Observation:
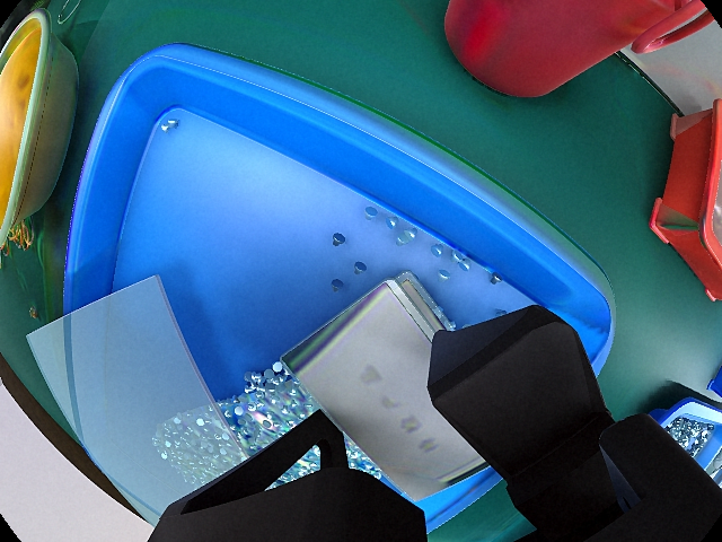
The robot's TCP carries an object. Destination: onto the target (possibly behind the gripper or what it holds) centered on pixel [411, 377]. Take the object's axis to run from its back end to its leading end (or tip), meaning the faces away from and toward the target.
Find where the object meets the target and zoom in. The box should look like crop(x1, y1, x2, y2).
crop(150, 110, 550, 510)
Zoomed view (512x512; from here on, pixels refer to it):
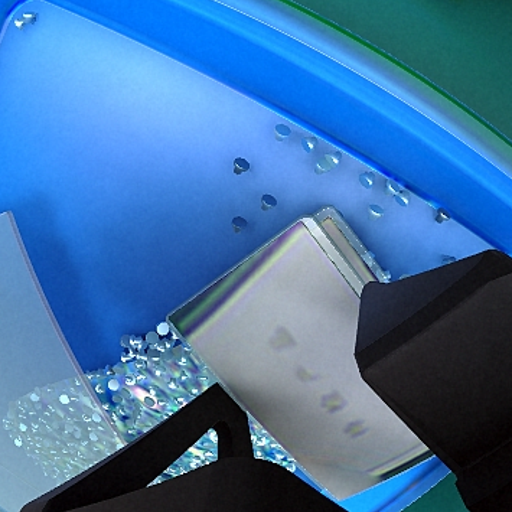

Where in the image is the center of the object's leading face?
x=328, y=386

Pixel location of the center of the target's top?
x=334, y=341

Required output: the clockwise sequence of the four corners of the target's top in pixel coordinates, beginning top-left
x=196, y=300, x=330, y=201, x=453, y=368, x=334, y=437

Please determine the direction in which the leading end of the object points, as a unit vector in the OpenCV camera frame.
[0.15, -0.11, 0.98]

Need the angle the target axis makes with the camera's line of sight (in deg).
33 deg

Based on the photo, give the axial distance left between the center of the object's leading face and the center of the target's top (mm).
31.5 mm

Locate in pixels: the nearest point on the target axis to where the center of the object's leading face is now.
x=341, y=391

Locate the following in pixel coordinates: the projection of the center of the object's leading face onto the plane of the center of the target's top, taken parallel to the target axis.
x=323, y=336

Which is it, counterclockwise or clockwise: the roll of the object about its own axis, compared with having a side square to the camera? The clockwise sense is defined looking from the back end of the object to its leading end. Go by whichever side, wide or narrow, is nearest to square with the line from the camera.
Counterclockwise

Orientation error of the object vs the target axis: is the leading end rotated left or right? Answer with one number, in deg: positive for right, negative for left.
+3

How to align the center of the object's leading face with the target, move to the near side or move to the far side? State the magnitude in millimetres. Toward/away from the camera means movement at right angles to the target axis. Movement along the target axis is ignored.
Far side, 3.1 mm

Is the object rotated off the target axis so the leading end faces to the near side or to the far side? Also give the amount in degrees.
Far side, 7 deg

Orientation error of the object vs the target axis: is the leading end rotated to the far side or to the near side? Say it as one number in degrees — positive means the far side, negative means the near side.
+7

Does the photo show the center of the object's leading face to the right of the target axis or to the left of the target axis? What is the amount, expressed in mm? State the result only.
Left, 4.1 mm

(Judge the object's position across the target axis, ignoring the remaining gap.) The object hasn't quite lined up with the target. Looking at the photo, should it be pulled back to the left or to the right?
It should be pulled back to the right.
